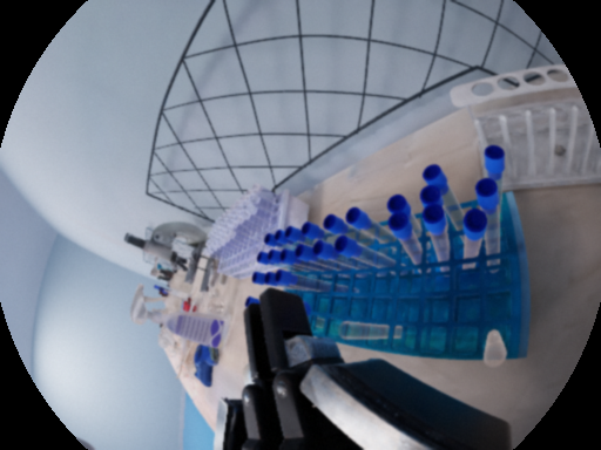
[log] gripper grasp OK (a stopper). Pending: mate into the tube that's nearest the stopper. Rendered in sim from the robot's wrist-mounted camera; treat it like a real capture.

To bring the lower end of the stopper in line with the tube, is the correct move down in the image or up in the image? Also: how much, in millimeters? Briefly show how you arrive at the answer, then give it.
Leading end at [304, 309], tube at [344, 330]
Gap along the axis ≈ 34.7 mm
Pushed straight in, it lands at [343, 316]
Its miss has a component of 13.7 px up in the image
Scale that way ≈ 1.49 px/mm
Offset = 13.7 / 1.49 = 9.2 mm
Final answer: 9.2 mm down
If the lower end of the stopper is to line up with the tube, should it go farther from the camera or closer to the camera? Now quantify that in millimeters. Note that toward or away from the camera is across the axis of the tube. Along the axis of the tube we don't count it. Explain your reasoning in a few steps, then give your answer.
Leading end at [304, 309], tube at [344, 330]
Gap along the axis ≈ 34.7 mm
Pushed straight in, it lands at [343, 316]
Its miss has a component of 3.8 px farther from the camera
Scale that way ≈ 1.21 px/mm
Offset = 3.8 / 1.21 = 3.1 mm
Final answer: 3.1 mm closer
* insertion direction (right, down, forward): [0.74, 0.39, 0.54]
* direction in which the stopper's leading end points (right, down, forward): [0.67, 0.22, 0.71]
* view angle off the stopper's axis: 41°
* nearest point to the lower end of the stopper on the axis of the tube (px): [305, 326]
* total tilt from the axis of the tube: 14°
